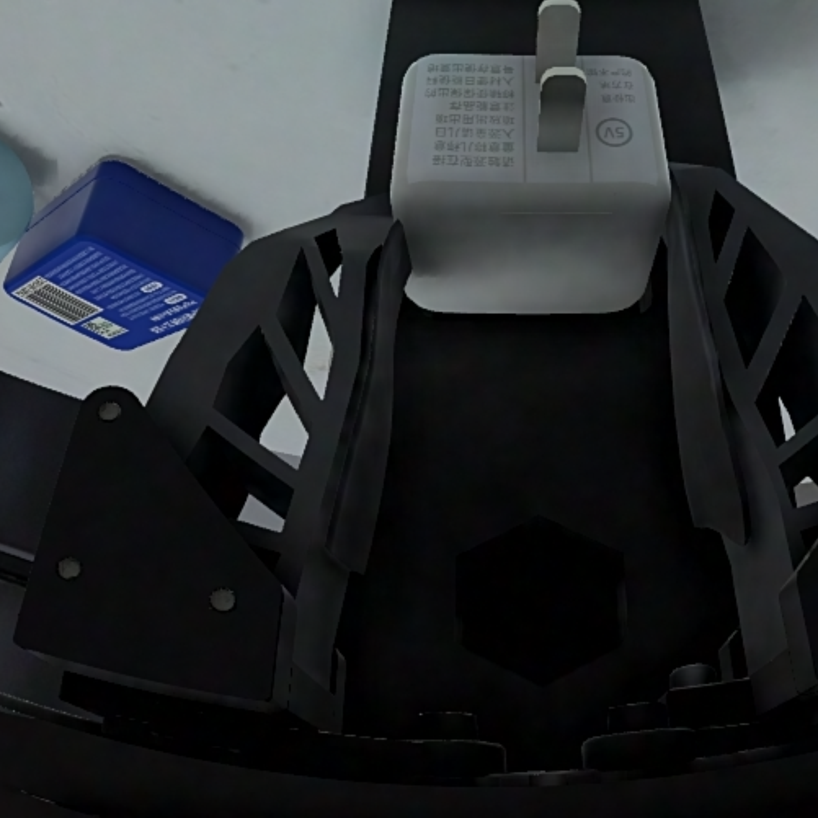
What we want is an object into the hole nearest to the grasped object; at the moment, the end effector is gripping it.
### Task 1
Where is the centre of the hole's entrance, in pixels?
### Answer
[534, 249]
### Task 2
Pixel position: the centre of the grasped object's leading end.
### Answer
[523, 253]
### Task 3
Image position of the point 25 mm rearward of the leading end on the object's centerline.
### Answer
[528, 171]
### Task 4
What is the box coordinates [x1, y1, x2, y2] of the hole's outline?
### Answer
[416, 182, 654, 318]
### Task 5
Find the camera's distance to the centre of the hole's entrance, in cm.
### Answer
16.2 cm
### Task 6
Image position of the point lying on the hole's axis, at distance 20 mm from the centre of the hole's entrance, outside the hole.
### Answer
[532, 190]
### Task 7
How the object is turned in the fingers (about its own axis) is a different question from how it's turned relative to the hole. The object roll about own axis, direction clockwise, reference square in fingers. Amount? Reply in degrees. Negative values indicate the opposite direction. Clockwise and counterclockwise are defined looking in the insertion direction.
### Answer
+1
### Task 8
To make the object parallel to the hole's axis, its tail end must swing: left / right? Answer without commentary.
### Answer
Left
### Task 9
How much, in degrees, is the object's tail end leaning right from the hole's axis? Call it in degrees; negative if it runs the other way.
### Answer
+3
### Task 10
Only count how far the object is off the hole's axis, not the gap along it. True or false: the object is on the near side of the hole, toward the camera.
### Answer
True
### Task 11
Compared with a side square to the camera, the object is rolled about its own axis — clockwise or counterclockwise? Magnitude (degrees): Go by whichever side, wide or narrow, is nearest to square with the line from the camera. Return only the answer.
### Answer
Counterclockwise, 4°
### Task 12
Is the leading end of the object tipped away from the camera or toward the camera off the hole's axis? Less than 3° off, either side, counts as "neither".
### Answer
neither
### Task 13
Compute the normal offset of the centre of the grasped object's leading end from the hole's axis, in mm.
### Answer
3.6 mm
